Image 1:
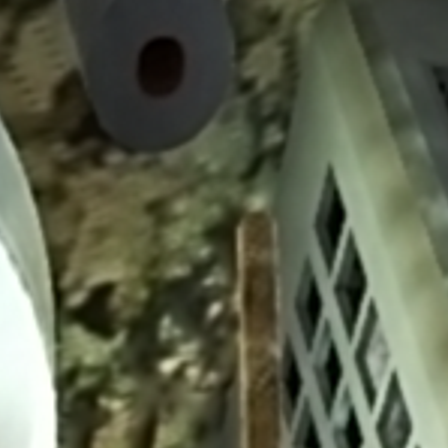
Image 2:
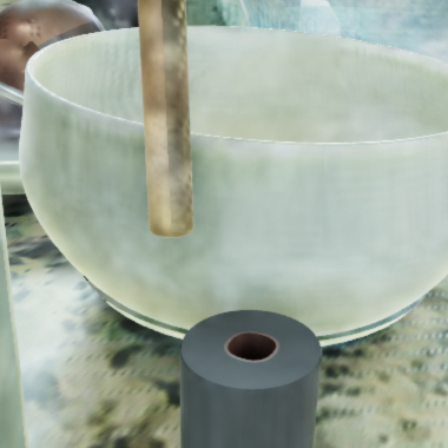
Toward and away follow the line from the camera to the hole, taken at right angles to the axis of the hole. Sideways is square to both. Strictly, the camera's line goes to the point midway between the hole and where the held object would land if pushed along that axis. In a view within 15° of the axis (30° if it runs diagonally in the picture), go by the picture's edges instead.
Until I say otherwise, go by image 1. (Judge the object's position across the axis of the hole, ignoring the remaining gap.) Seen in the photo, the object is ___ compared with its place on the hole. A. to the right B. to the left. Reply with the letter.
A
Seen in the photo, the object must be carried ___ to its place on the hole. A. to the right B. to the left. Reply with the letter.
B
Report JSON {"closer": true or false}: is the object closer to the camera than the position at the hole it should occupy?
{"closer": false}
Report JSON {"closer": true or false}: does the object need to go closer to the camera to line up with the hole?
{"closer": true}
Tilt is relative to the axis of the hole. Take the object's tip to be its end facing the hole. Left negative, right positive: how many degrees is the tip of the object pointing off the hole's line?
13.2°
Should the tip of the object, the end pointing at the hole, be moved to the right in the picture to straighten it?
No
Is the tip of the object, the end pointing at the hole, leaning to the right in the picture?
Yes
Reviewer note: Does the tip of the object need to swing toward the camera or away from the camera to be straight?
The tip needs to swing 3.2° away from the camera.
